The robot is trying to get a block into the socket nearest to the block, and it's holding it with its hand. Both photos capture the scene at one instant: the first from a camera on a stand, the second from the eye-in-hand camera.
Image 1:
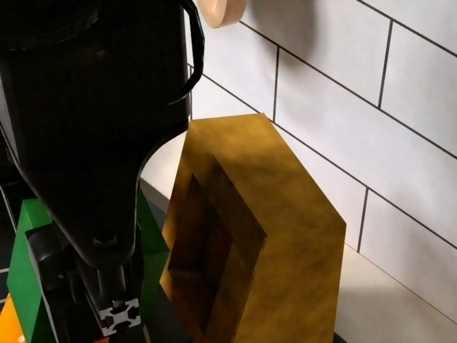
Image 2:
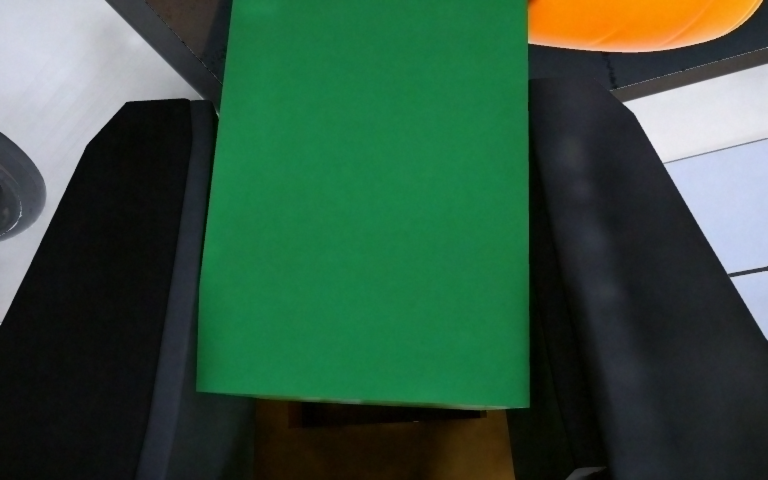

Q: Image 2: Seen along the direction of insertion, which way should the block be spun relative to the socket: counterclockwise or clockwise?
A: It should be spun counterclockwise.

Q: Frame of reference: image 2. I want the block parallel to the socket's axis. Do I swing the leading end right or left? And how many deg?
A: right, 1 degree
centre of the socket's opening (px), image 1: (198, 254)
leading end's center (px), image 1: (141, 259)
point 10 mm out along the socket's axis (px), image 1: (169, 259)
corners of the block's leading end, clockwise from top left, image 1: (140, 186), (170, 251), (142, 330), (115, 267)
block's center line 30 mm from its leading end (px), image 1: (47, 273)
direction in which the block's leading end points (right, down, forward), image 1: [0.89, -0.09, 0.45]
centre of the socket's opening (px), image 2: (380, 287)
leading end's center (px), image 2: (385, 260)
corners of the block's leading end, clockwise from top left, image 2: (300, 127), (484, 132), (480, 410), (277, 400)
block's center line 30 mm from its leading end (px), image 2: (373, 188)
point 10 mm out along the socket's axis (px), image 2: (376, 274)
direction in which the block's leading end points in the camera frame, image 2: [0.04, 0.25, 0.97]
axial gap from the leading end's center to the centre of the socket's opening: 19 mm
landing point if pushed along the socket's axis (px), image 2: (391, 286)
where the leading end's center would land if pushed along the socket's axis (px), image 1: (195, 250)

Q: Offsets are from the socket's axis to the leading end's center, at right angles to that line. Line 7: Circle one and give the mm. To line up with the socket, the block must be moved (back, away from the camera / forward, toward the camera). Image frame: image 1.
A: Forward, toward the camera, 1 mm

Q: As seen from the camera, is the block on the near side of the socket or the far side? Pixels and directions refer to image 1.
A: far
